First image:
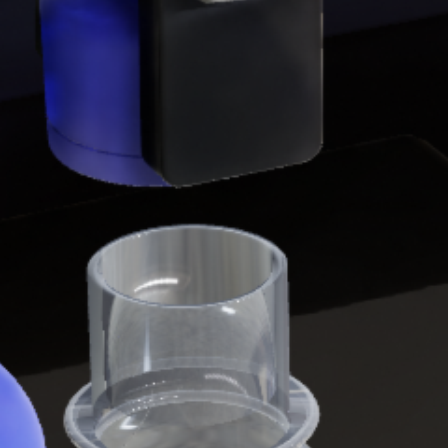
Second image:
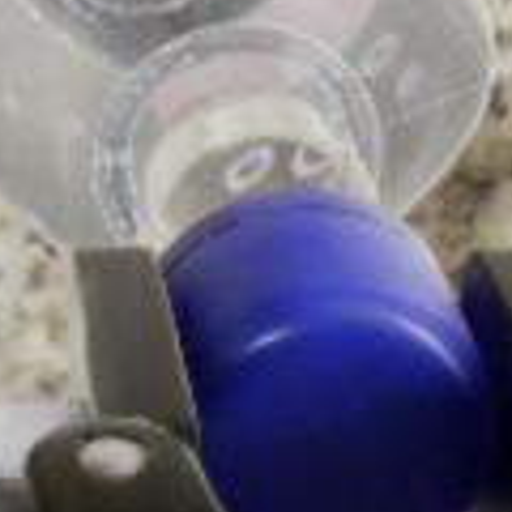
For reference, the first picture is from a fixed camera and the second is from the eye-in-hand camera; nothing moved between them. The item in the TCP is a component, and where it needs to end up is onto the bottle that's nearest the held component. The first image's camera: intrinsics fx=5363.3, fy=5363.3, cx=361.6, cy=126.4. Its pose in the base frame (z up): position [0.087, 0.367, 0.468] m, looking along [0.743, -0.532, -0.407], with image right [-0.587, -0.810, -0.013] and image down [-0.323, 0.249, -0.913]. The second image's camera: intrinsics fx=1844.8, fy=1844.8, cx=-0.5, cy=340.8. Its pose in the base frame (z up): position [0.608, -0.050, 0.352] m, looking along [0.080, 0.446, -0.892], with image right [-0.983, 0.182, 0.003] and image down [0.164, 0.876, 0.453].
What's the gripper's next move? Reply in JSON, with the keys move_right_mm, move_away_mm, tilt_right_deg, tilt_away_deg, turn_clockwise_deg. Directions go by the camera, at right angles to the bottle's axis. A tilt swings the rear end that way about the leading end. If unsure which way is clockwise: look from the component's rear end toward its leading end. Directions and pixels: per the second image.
{"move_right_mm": 0.4, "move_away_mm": -1.7, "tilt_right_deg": 0, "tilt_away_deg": -3, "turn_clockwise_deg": 0}
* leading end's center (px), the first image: (171, 133)
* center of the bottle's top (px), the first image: (187, 267)
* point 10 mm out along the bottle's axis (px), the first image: (185, 194)
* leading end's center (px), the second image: (288, 334)
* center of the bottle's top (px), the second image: (261, 236)
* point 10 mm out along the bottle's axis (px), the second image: (274, 277)
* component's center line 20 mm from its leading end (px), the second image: (323, 449)
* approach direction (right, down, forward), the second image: [0.00, -0.45, 0.89]
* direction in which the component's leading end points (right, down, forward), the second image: [-0.01, -0.49, 0.87]
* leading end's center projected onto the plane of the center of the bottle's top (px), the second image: (262, 252)
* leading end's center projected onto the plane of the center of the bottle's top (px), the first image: (175, 270)
